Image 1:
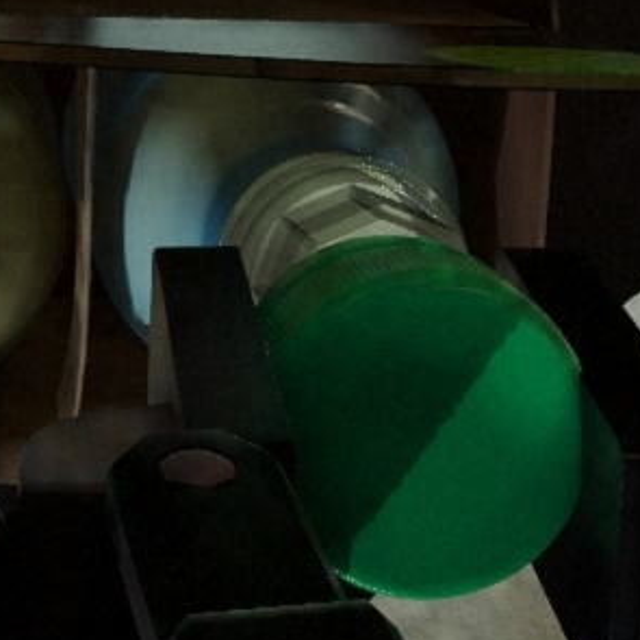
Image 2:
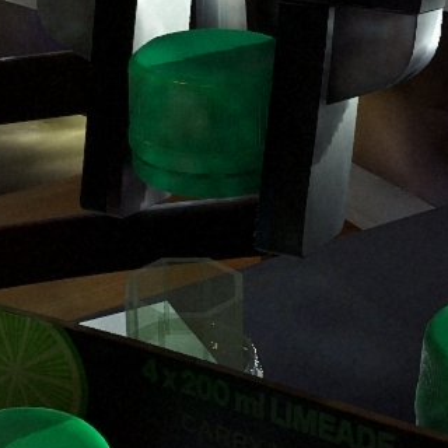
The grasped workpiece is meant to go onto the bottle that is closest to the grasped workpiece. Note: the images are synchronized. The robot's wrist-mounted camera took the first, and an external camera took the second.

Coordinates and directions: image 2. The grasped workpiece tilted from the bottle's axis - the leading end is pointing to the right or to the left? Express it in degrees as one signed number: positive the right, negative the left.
0

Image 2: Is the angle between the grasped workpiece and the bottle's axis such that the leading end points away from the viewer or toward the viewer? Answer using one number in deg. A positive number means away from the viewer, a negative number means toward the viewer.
1

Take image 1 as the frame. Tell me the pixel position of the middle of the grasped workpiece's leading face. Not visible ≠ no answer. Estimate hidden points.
[381, 383]

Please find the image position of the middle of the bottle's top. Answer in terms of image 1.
[382, 312]

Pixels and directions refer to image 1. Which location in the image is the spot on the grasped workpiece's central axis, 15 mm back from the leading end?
[420, 427]

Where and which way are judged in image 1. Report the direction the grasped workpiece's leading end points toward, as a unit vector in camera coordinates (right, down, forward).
[-0.02, -0.05, 1.00]

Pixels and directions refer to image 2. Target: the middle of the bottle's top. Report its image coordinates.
[184, 286]

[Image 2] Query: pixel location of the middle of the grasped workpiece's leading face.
[212, 163]

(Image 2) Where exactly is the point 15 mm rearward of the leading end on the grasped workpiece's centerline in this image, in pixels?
[211, 73]

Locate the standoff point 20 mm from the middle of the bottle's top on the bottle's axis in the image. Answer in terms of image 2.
[181, 176]

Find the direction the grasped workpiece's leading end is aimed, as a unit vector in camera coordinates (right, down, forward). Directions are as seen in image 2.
[0.04, 0.91, 0.42]

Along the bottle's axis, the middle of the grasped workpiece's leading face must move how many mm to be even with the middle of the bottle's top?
22.6 mm

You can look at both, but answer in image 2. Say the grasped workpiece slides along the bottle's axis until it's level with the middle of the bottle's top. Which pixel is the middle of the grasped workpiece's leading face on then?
[213, 287]

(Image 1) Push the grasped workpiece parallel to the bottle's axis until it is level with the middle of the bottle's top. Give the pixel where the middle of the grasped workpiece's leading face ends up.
[333, 329]
